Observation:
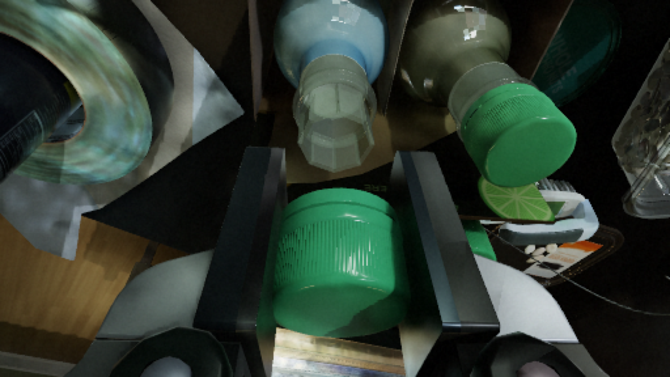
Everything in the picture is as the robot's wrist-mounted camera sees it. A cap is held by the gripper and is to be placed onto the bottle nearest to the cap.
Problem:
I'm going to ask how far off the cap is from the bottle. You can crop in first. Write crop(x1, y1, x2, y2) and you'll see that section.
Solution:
crop(140, 80, 430, 370)
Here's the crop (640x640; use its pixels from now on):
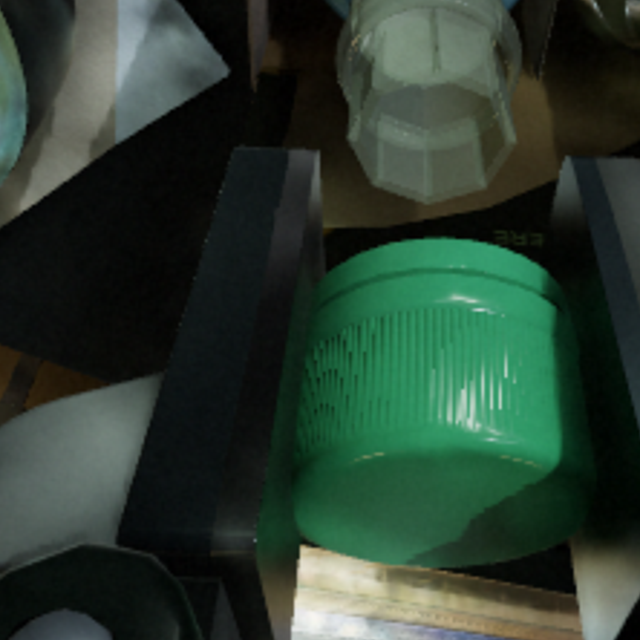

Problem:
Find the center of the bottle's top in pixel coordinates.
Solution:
(432, 140)

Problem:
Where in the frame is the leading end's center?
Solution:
(436, 325)

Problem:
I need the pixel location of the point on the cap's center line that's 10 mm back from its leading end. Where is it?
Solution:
(438, 421)

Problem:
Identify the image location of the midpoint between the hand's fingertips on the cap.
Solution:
(436, 228)

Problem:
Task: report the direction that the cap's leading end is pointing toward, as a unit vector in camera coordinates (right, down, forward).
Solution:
[-0.01, -0.74, 0.67]

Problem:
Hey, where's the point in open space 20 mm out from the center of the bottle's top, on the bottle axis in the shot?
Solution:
(439, 257)

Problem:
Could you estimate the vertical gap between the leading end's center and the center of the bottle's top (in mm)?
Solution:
29

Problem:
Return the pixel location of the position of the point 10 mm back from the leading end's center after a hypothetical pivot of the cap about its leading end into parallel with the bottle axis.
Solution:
(440, 417)

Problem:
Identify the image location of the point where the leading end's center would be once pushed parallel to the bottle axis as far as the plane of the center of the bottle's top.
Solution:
(427, 142)

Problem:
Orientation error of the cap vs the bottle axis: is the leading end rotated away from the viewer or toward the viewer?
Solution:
toward

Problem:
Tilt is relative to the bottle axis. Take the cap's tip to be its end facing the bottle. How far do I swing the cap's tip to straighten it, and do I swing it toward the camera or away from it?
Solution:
4°, away from the camera

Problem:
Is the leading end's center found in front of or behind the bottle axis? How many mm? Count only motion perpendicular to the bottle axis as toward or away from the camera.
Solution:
0 mm

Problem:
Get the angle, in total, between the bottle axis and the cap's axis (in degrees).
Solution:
4
